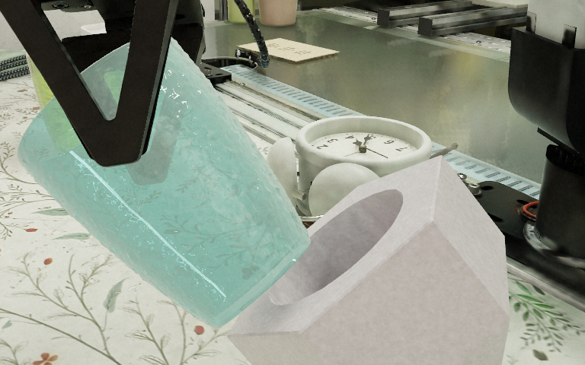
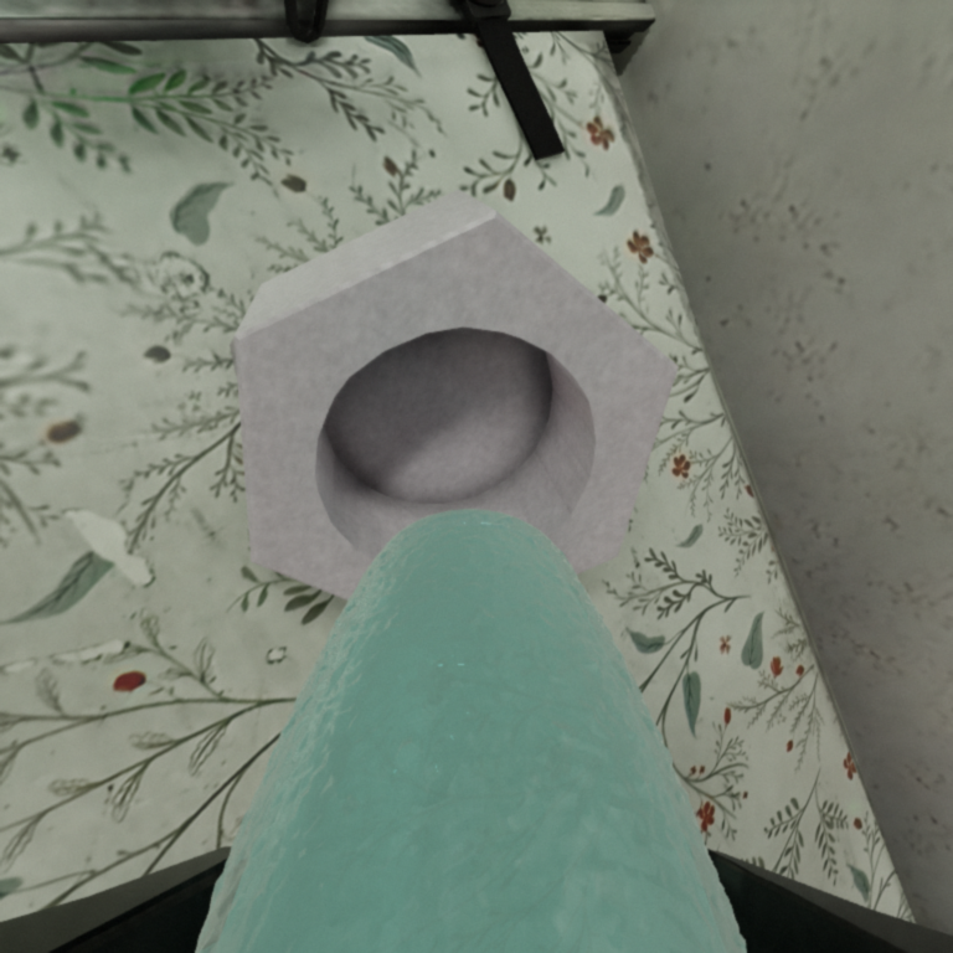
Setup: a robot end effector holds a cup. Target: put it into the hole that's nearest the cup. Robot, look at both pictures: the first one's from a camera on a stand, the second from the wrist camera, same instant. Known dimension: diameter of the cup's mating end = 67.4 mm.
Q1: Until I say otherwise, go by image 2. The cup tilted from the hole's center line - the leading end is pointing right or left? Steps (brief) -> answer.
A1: Leading end at (470, 587)
50 mm back along its center line: (470, 766)
If it were straight, that would be at (516, 761)
The difference has a component of 46.3 px left
At about 5.23 px/mm, that's 46.3 / 5.23 = 8.9 mm
Its tail end leans asin(8.9 / 50) = 10° that way, so its leading end points right
=> right
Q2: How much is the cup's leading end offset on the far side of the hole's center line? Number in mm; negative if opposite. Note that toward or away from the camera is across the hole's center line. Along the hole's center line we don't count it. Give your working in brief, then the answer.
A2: Image 2: leading end at (470, 587), hole at (461, 467)
Image 1: leading end at (264, 284), hole at (334, 244)
Let g be the gap along the axis, d the offset away from image 2's camera, and s the offset to the right in image 2
s ≈ -6.5 mm
In image 2 it looks 30.9 mm out along the axis: 0.52 g + 0.85 d + 0.04 s = 30.9
In image 1 it looks 5.6 mm out along the axis: 0.96 g - 0.11 d - 0.27 s = 5.6
Solving: g = 7.7 mm, d = 32.0 mm
=> 32.0
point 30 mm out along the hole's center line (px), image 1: (288, 189)
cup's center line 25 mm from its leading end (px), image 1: (222, 238)
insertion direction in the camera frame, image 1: [0.63, 0.76, 0.17]
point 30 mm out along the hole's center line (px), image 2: (485, 540)
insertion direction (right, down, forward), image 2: [-0.19, -0.51, 0.84]
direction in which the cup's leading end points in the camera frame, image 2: [-0.01, -0.52, 0.85]
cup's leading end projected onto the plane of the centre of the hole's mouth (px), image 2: (465, 568)
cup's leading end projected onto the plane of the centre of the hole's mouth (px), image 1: (276, 298)
